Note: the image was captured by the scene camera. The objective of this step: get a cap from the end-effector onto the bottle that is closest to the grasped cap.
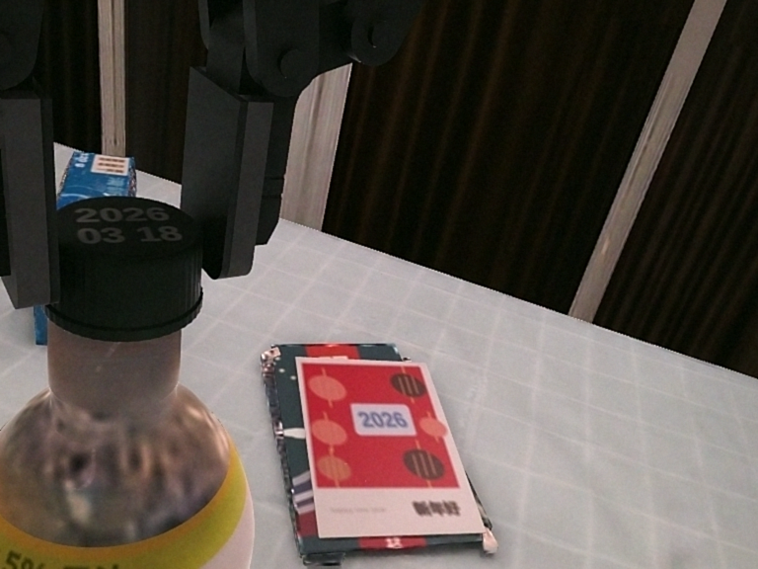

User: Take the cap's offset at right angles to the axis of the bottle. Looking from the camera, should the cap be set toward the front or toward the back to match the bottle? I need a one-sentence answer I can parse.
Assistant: It should be set toward the front.
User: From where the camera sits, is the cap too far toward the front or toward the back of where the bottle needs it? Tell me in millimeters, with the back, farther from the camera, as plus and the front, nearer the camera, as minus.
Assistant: +3.2 mm
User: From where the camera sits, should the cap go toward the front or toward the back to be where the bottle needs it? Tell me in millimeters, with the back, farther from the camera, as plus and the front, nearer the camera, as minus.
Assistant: -3.2 mm
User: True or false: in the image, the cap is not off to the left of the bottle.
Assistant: True
